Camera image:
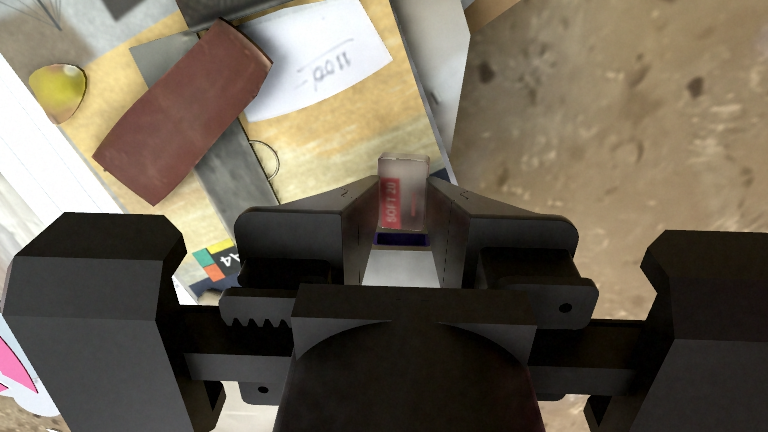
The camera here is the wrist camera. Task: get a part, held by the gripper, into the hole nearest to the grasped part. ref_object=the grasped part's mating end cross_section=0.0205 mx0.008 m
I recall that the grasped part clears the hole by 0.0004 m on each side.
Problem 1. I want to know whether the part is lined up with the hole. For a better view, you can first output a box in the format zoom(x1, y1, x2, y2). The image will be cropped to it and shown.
zoom(340, 140, 480, 280)
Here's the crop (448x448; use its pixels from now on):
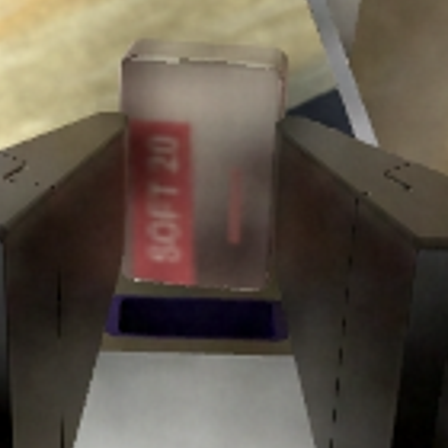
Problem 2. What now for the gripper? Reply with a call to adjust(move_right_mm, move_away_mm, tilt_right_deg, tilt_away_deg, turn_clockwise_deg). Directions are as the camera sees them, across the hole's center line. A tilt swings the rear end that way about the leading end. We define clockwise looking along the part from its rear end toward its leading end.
adjust(0.2, 0.1, 0, -5, -8)
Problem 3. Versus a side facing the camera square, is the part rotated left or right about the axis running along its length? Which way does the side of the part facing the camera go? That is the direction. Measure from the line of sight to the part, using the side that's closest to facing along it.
left
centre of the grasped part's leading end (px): (197, 275)
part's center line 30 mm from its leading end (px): (204, 63)
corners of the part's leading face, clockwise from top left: (128, 256), (274, 269), (268, 296), (118, 282)
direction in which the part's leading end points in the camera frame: [-0.02, 0.90, 0.44]
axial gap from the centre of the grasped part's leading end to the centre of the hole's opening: 6.9 mm
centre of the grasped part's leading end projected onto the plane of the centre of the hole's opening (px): (195, 317)
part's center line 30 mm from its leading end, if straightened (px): (205, 71)
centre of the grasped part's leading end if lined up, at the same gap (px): (198, 275)
